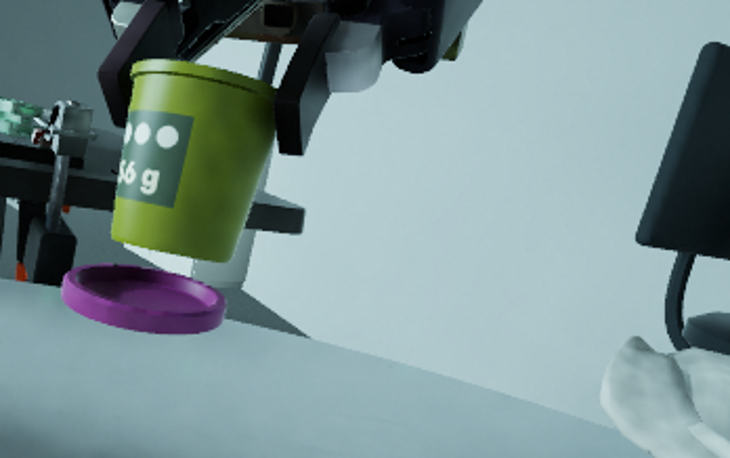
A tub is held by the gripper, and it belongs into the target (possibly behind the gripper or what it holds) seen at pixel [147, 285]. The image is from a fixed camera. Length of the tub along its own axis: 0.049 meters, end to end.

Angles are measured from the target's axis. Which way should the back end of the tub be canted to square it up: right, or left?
It should be canted left.
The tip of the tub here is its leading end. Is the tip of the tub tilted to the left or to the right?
The tip is tilted to the left.
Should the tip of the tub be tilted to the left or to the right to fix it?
The tip should be tilted to the right.
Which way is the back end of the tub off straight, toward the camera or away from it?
Away from the camera, by 8°.
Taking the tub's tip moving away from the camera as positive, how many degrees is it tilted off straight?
-8°
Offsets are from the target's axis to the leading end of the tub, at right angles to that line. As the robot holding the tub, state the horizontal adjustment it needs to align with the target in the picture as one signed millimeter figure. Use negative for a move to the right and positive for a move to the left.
+5 mm
